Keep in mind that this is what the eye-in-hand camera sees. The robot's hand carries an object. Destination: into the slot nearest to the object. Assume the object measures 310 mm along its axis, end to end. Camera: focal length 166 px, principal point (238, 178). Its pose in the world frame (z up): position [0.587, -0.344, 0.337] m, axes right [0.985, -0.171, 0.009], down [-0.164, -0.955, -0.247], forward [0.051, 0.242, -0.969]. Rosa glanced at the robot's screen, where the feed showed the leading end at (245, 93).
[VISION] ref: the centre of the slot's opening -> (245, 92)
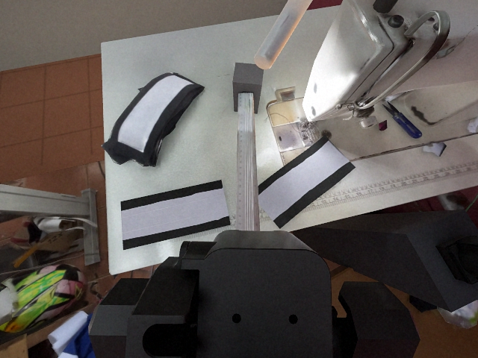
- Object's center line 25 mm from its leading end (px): (245, 101)
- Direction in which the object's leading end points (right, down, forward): [0.01, -0.88, 0.47]
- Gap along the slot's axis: 2.5 mm
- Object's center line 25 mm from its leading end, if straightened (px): (244, 104)
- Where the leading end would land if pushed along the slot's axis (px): (245, 92)
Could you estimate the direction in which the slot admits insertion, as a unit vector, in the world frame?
[0.29, 0.96, 0.00]
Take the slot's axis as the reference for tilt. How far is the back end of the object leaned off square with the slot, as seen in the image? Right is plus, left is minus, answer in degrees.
5.4°
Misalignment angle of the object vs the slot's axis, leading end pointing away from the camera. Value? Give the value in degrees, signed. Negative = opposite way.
+13.8
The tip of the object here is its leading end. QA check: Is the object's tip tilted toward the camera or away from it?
The tip is tilted 13.8° away from the camera.
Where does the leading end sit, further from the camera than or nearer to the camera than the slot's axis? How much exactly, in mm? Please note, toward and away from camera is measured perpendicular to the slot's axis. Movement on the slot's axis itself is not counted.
Unclear from this view: probably between 1.0 mm nearer and 10.0 mm further. I'd look again from closer, or from another side.
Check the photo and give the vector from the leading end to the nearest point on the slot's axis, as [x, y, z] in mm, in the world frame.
[0.2, -0.1, 0.1]
